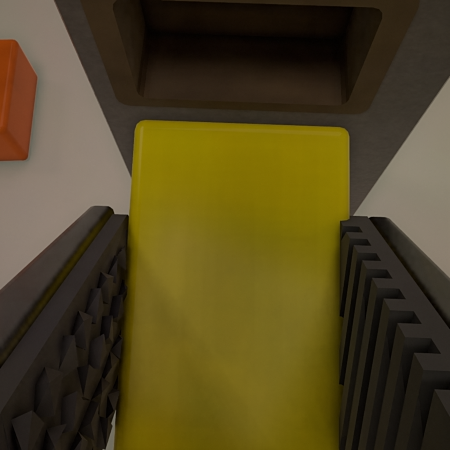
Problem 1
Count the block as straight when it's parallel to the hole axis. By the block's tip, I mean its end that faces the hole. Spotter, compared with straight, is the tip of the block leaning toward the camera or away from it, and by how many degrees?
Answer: Toward the camera, 11°

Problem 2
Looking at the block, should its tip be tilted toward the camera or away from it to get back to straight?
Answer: away

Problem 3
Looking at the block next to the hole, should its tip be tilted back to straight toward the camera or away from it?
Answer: Its tip should be tilted back away from the camera.

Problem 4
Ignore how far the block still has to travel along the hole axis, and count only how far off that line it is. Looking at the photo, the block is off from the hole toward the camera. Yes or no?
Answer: No

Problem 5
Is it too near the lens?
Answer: No
